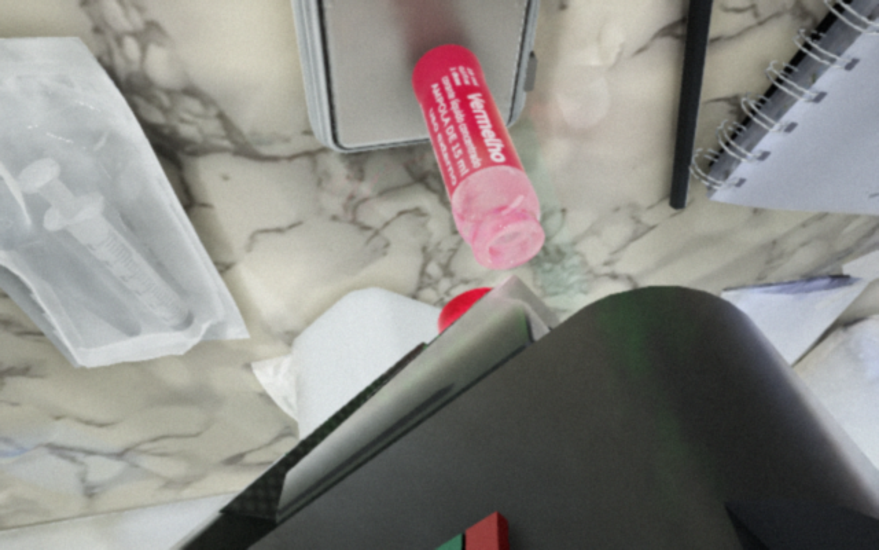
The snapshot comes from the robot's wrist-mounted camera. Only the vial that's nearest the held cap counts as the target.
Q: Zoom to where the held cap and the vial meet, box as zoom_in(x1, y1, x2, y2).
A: zoom_in(260, 130, 590, 460)
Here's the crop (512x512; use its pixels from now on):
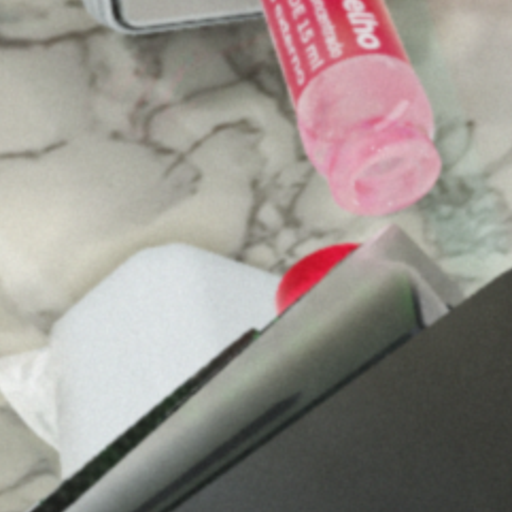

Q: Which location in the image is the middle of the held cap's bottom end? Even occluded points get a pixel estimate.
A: (340, 293)

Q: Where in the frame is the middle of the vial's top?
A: (387, 182)

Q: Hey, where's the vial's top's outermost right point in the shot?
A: (442, 164)

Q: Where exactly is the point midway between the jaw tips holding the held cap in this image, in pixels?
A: (350, 324)

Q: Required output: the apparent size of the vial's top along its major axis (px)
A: 114 px

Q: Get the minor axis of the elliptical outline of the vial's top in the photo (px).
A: 67 px

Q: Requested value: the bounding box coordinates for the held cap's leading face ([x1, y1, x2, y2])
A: [274, 241, 405, 342]

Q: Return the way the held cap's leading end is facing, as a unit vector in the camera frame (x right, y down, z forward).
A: [-0.15, -0.62, 0.77]

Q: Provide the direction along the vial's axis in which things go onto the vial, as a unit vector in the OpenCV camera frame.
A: [-0.22, -0.78, 0.58]

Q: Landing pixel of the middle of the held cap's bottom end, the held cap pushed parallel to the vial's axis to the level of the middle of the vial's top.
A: (302, 170)

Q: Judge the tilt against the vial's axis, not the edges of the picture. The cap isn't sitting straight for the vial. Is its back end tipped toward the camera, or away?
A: Toward

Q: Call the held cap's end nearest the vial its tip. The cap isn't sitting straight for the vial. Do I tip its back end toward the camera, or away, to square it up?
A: Away

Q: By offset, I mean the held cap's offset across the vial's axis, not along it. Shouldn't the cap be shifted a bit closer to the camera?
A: No

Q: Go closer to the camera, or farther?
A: Farther.

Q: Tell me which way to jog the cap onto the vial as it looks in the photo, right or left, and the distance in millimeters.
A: Right, 10.3 millimeters
